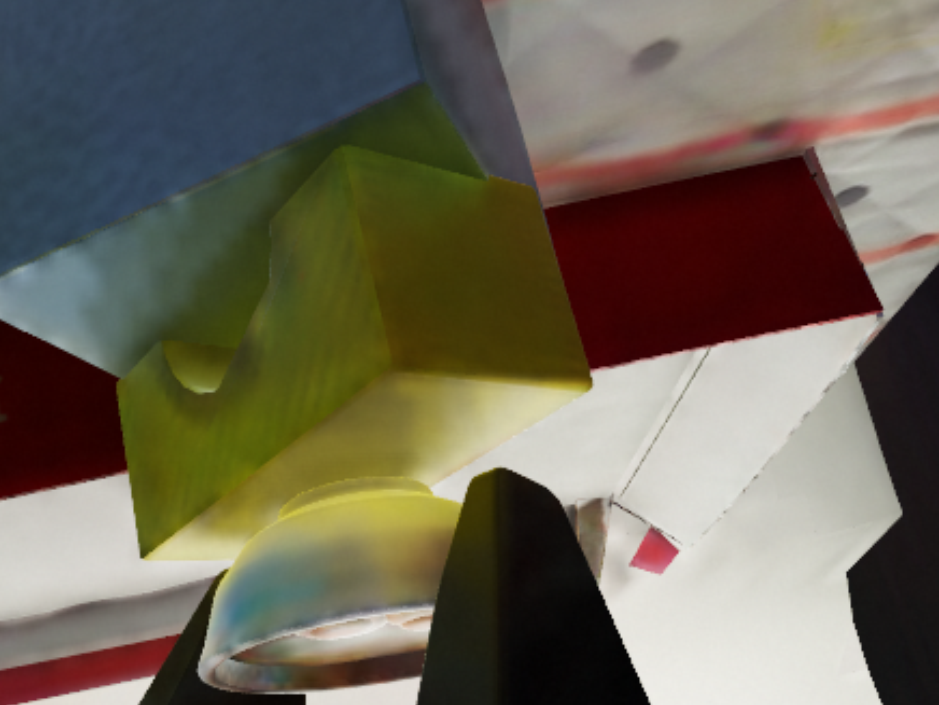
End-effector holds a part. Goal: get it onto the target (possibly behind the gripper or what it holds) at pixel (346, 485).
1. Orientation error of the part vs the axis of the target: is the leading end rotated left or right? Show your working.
Leading end at (355, 504)
10 mm back along its center line: (367, 582)
If it were straight, that would be at (371, 582)
The difference has a component of 4.0 px left
At about 8.31 px/mm, that's 4.0 / 8.31 = 0.5 mm
Its back end leans asin(0.5 / 10) = 3° that way, so its leading end points right
Answer: right
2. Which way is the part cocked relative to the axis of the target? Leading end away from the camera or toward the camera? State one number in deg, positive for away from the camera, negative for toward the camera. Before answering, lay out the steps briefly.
If it were straight, the part would be seen about 73° from end-on
It's seen about 71° from end-on
Its back end leans 73 - 71 = 2° toward the camera, so its leading end points away from the camera
Answer: 2
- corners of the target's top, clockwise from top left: (136, 564), (393, 366), (601, 390), (316, 561)
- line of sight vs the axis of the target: 72°
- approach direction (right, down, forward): [-0.20, -0.92, 0.33]
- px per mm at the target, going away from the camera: 2.6
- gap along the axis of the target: 1.9 mm
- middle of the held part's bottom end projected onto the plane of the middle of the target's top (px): (352, 489)
